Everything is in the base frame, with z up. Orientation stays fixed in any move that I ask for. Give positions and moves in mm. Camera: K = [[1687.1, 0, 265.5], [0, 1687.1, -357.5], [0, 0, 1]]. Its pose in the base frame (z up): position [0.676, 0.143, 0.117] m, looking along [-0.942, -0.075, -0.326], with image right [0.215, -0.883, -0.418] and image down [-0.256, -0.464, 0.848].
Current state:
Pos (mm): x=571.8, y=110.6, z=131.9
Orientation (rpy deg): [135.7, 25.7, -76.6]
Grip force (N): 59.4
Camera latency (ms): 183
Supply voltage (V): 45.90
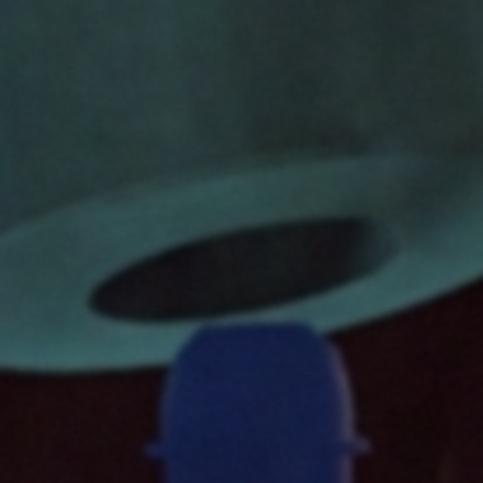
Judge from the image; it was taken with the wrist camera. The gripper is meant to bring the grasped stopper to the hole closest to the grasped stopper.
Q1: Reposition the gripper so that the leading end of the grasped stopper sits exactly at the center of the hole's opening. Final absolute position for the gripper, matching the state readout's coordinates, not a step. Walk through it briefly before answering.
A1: Now at x=571.8, y=110.6, z=131.9
Move by x=-1.2, y=1.3, z=-2.5
x: 571.8 - 1.2 = 570.6
y: 110.6 + 1.3 = 111.9
z: 131.9 - 2.5 = 129.4
Answer: x=570.6, y=111.9, z=129.4
